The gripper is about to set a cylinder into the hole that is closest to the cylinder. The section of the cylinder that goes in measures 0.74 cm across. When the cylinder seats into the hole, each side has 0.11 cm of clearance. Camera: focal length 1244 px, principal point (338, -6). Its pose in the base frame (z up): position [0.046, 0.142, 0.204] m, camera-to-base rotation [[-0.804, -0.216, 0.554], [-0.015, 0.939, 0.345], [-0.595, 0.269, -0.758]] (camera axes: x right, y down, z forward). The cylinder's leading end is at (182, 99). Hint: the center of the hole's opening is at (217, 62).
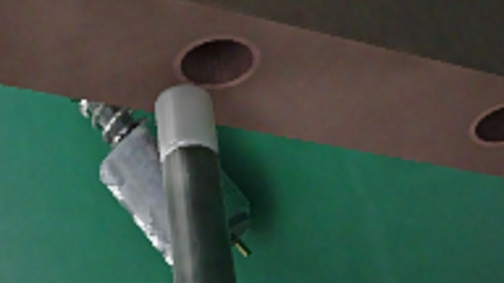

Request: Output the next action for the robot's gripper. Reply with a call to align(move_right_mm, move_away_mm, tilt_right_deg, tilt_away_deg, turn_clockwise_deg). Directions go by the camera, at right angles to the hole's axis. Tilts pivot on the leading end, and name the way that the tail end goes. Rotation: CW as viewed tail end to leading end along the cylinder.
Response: align(5.2, -3.2, 1, 4, 0)

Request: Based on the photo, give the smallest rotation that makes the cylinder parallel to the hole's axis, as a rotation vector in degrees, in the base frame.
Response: [-3, -1, -2]

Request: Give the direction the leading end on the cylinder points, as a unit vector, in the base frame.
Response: [0.67, -0.44, -0.60]

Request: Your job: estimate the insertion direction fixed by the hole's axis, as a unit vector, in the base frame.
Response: [0.67, -0.49, -0.56]
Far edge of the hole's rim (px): (220, 84)
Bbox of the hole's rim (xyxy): [180, 39, 253, 84]
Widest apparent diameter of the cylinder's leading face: 56 px
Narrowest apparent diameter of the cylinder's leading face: 35 px
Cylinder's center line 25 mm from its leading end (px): (202, 262)
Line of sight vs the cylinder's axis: 51°
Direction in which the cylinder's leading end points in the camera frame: [-0.18, -0.72, 0.68]
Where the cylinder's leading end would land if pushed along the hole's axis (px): (180, 83)
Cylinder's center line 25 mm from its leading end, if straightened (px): (207, 268)
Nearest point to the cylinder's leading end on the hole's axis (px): (219, 78)
